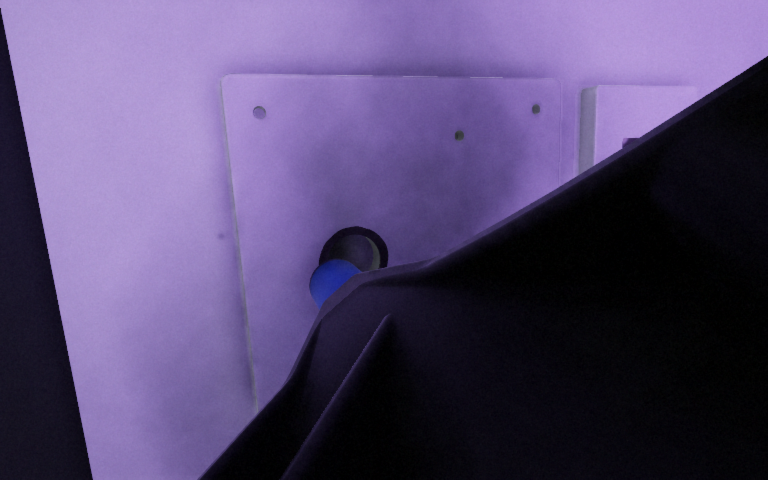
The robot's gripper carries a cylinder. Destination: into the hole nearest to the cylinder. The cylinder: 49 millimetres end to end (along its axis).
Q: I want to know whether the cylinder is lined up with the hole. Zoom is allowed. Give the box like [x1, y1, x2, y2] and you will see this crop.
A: [250, 200, 440, 390]
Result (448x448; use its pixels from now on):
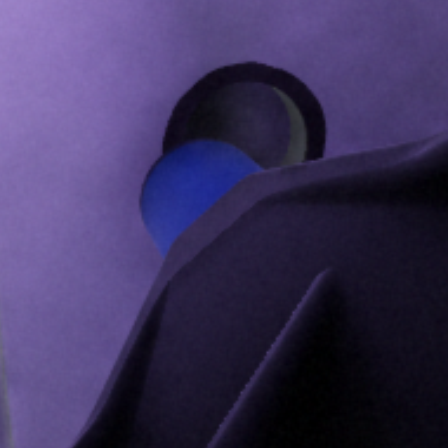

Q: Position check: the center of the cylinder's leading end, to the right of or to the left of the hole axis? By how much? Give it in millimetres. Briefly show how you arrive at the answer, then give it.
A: Leading end at (201, 198), hole at (246, 146)
Gap along the axis ≈ 0.2 mm
Pushed straight in, it lands at (201, 197)
Its miss has a component of 46.1 px to the left
Scale that way ≈ 7.51 px/mm
Offset = 46.1 / 7.51 = 6.1 mm
Answer: Left, 6.1 mm

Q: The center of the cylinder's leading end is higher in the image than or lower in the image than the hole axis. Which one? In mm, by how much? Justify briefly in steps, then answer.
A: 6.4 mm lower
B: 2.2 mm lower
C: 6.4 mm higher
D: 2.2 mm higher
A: Leading end at (201, 198), hole at (246, 146)
Gap along the axis ≈ 0.2 mm
Pushed straight in, it lands at (201, 197)
Its miss has a component of 48.1 px toward the bottom of the picture
Scale that way ≈ 7.46 px/mm
Offset = 48.1 / 7.46 = 6.4 mm
Answer: A

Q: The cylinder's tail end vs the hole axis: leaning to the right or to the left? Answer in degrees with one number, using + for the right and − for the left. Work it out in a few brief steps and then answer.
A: Leading end at (201, 198)
10 mm back along its center line: (219, 219)
If it were straight, that would be at (218, 219)
The difference has a component of 0.2 px to the right
At about 8.15 px/mm, that's 0.2 / 8.15 = 0.0 mm
Its tail end leans asin(0.0 / 10) = 0° that way
Answer: 0
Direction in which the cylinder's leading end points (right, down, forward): [-0.32, -0.16, 0.93]
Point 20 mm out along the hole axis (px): (291, 182)
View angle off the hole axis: 19°
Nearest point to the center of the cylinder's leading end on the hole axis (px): (246, 146)
